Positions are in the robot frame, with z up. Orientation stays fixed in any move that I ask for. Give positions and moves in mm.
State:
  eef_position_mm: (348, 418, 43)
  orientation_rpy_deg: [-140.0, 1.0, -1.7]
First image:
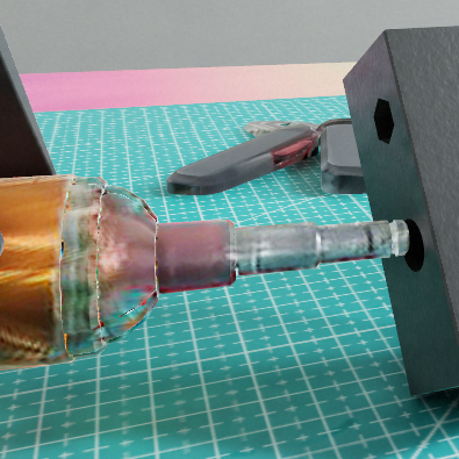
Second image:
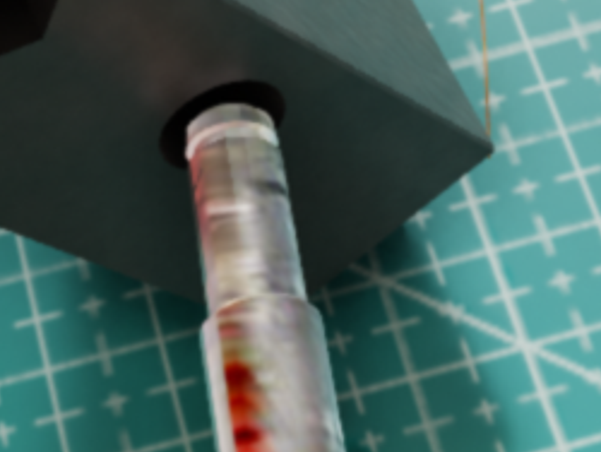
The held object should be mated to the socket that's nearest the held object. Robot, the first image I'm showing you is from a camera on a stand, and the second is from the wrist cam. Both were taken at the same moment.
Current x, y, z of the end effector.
(348, 418, 43)

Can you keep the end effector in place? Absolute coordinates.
(348, 418, 43)
